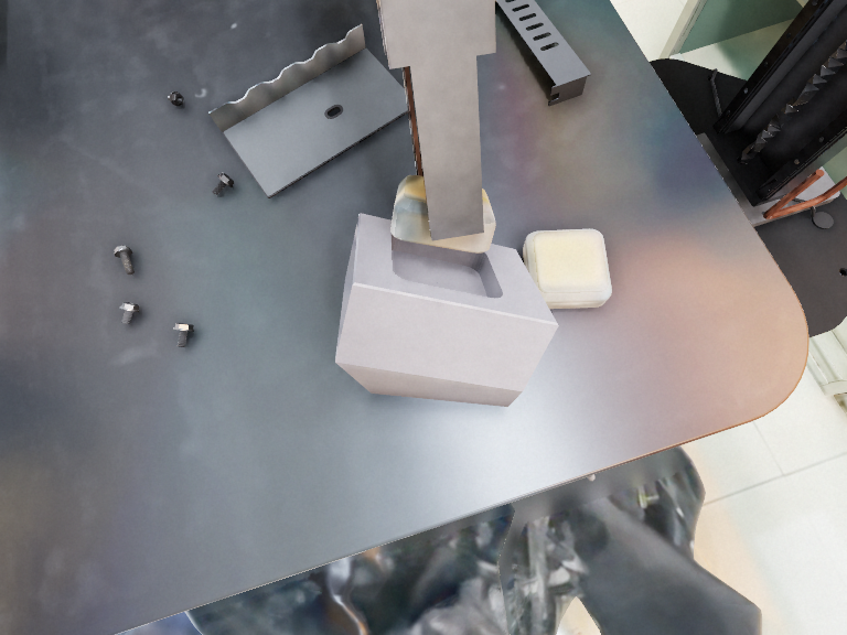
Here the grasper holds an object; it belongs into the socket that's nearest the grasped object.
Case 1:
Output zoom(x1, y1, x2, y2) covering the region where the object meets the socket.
zoom(360, 160, 590, 390)
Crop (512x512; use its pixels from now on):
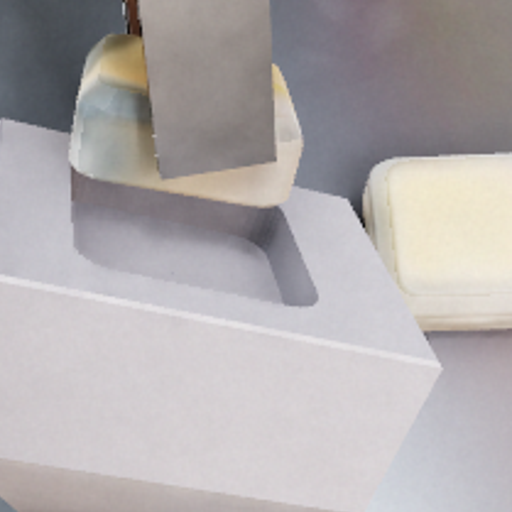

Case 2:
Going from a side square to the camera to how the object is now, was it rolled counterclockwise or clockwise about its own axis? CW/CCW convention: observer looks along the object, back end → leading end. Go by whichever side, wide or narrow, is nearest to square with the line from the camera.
counterclockwise

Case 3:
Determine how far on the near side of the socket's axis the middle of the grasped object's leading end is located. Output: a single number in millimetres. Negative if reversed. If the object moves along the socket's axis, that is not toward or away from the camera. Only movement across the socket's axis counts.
-18.9

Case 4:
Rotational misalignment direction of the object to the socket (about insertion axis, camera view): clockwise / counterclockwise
clockwise

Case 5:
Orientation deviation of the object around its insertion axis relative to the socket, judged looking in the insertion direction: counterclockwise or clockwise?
clockwise

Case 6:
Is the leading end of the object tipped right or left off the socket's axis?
right

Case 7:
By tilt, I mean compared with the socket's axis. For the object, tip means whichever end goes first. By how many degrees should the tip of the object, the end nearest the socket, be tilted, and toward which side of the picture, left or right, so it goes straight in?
6° to the left

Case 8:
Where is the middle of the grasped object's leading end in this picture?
[177, 152]

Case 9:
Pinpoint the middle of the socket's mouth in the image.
[188, 226]

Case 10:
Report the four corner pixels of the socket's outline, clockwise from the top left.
[68, 150], [277, 198], [327, 313], [74, 261]

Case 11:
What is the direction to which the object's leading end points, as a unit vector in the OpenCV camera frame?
[-0.17, 0.82, 0.54]

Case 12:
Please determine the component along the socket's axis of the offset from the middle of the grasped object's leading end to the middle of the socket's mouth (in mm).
3.0

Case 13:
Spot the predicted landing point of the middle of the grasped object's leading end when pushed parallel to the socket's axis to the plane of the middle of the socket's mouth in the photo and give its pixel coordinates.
[172, 169]
